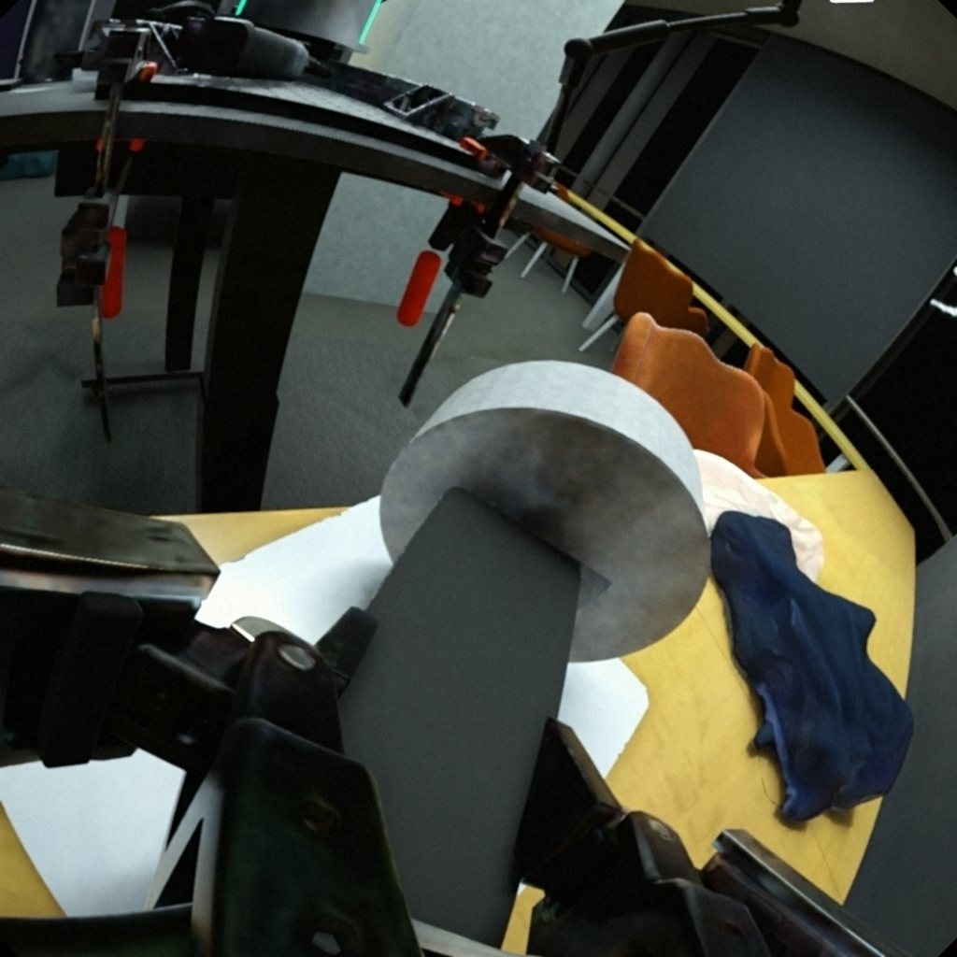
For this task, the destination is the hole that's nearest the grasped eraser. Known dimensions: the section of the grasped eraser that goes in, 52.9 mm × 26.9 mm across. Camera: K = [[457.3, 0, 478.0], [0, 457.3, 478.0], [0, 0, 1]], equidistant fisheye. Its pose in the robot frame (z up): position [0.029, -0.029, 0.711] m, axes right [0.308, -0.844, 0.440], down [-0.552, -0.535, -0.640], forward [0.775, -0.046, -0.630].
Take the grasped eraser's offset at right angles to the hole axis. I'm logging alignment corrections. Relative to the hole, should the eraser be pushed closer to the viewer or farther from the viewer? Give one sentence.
It should be pushed farther from the viewer.
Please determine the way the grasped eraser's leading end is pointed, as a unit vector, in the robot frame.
[0.99, -0.01, -0.12]
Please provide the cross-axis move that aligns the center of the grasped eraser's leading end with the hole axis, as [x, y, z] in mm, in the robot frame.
[0.0, -16.9, -8.3]
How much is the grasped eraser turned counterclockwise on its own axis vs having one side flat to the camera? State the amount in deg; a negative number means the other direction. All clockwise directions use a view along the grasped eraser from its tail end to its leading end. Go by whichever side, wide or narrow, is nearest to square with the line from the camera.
-15.5
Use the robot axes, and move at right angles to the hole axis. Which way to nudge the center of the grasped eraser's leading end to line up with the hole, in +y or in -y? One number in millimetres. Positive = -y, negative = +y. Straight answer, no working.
16.9
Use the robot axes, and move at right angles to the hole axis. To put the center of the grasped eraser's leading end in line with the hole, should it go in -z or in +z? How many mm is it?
8.3 mm -z
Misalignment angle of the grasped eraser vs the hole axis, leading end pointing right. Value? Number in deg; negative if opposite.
-1.2
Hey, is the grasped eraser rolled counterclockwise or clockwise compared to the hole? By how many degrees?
0.8 degrees clockwise
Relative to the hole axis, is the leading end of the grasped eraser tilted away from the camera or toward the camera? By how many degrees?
6.6 degrees away
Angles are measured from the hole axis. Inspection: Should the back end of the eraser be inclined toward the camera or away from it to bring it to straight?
The back end should be inclined 6.6° away from the camera.
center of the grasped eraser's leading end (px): [499, 547]
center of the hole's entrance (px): [534, 566]
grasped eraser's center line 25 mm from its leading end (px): [480, 597]
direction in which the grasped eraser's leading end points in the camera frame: [0.27, -0.47, 0.84]
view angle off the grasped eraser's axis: 39.2 degrees
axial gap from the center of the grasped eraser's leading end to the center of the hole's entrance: 9.2 mm
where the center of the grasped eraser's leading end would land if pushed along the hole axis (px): [507, 530]
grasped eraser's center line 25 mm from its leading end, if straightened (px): [476, 602]
